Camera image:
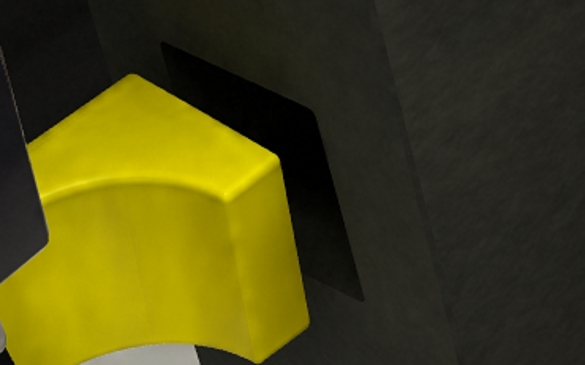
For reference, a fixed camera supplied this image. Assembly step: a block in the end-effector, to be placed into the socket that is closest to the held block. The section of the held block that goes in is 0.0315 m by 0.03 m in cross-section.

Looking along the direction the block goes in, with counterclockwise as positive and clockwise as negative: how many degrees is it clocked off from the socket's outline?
-6.3°
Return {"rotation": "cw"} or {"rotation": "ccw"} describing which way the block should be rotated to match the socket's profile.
{"rotation": "ccw"}
